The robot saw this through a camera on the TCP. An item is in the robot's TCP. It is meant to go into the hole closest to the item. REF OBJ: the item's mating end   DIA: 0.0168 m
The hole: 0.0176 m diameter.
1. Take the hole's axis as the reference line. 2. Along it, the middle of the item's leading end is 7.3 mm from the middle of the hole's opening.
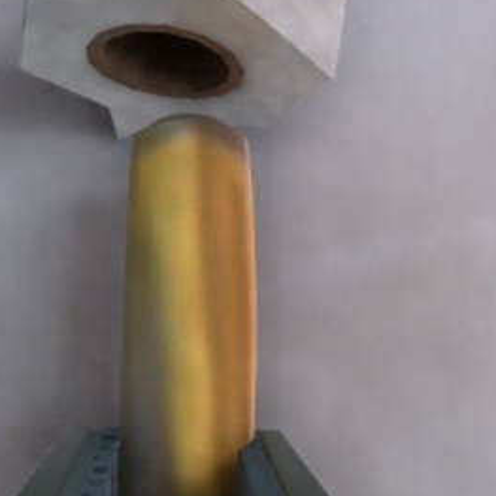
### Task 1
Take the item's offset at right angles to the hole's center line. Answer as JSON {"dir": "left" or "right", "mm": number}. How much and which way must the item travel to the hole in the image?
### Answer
{"dir": "left", "mm": 5.6}
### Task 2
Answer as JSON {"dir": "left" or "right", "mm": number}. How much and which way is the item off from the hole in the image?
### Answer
{"dir": "right", "mm": 5.6}
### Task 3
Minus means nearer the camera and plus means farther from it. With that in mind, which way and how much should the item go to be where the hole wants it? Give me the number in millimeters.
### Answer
-4.3 mm
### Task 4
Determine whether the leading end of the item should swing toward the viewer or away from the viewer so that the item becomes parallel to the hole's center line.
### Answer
toward
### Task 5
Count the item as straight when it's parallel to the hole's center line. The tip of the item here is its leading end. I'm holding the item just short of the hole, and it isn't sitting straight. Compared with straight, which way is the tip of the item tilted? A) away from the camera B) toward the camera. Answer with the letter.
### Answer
A
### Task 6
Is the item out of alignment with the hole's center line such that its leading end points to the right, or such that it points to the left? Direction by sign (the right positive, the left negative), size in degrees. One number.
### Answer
-7
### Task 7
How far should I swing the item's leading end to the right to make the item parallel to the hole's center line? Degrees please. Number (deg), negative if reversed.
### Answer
7
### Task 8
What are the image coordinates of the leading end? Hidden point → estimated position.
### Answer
(192, 128)
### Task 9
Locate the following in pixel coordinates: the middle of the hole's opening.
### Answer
(164, 64)
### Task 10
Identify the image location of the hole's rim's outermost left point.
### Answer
(98, 55)
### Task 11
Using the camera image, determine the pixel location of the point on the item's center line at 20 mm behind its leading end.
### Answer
(185, 260)
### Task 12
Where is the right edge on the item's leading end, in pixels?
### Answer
(241, 133)
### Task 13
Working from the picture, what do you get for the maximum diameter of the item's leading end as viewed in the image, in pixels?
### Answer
98 px
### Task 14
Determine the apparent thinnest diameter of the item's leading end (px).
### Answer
39 px
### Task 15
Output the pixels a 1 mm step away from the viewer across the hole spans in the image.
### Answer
3.3
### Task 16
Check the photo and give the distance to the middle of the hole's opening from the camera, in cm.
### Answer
8.9 cm
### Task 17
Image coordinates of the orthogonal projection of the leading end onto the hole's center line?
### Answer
(153, 108)
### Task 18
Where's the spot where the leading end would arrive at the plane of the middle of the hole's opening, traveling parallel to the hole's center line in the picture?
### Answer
(202, 85)
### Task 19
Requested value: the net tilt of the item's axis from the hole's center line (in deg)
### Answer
8 degrees
